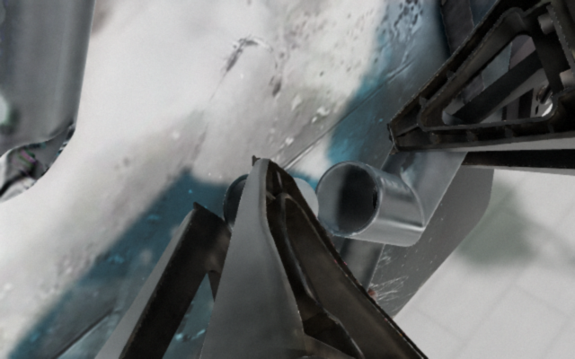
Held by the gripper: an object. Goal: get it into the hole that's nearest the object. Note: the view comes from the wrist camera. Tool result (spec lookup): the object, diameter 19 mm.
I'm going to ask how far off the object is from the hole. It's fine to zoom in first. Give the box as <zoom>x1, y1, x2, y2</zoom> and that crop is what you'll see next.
<zoom>220, 140, 410, 330</zoom>
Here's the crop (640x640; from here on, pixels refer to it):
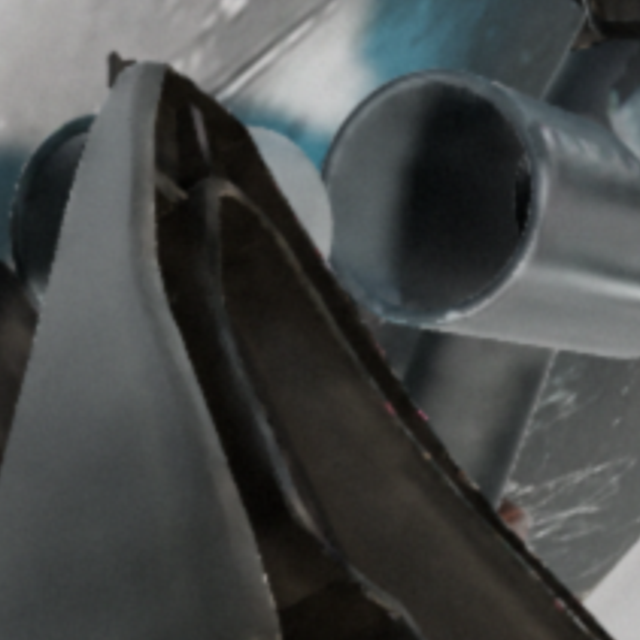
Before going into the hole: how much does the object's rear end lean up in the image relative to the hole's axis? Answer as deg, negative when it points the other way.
-6
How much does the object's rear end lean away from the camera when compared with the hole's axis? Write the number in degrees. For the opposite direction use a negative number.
-6
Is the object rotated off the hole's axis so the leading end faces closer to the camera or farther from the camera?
farther
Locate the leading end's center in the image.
(244, 229)
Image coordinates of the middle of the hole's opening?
(425, 195)
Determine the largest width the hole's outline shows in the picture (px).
228 px
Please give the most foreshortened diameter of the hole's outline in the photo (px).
198 px
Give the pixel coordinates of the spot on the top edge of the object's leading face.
(264, 128)
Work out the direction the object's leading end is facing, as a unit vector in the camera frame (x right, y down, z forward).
[0.50, 0.04, 0.86]
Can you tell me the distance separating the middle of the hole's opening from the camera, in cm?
19.7 cm
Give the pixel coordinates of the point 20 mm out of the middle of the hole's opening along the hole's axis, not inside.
(325, 167)
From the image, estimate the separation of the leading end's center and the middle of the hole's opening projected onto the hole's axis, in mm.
31 mm
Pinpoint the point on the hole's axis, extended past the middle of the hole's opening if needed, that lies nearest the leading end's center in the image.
(262, 149)
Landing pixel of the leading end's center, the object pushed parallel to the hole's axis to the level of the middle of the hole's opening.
(410, 265)
